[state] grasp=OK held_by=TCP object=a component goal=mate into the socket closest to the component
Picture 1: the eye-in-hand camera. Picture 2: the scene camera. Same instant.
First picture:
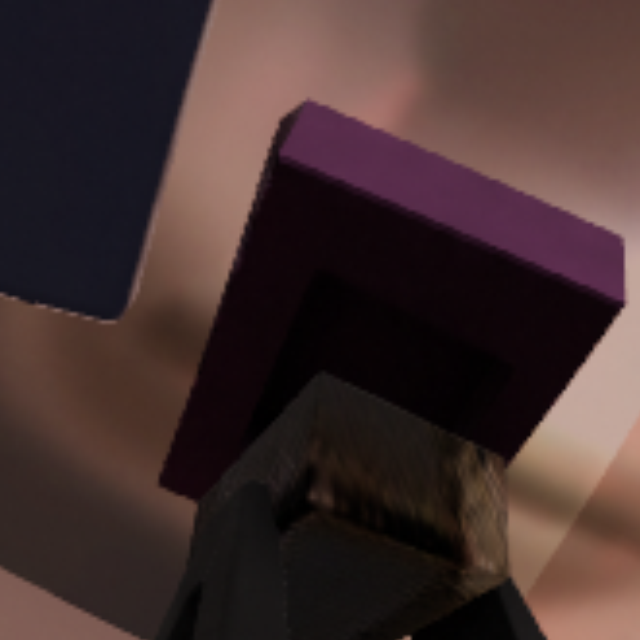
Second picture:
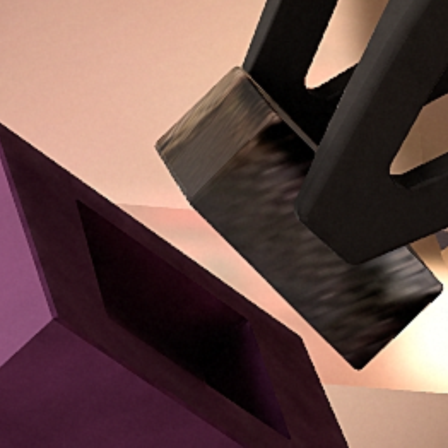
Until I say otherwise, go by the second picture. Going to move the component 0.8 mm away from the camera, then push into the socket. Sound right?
No. Swing the component's back end 11° towards the camera, pivoting on its leading end. Roll it 11° counterclockwise, as seen from its back end. Then make that move, and push it straight in.
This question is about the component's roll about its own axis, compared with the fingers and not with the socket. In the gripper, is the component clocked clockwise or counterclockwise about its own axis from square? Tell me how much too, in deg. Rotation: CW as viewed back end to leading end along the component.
0°
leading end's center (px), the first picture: (342, 480)
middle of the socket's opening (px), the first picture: (367, 410)
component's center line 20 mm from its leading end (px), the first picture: (330, 598)
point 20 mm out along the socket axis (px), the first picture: (341, 502)
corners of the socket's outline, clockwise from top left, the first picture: (315, 267), (525, 355), (408, 524), (233, 454)
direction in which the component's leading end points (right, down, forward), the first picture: [0.10, -0.68, 0.73]
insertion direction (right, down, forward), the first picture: [0.22, -0.54, 0.81]
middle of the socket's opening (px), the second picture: (182, 318)
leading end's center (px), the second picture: (251, 258)
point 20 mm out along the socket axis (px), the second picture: (269, 240)
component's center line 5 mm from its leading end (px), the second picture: (274, 237)
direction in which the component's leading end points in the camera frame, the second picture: [-0.72, 0.69, 0.08]
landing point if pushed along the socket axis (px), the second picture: (182, 321)
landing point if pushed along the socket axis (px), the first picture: (363, 407)
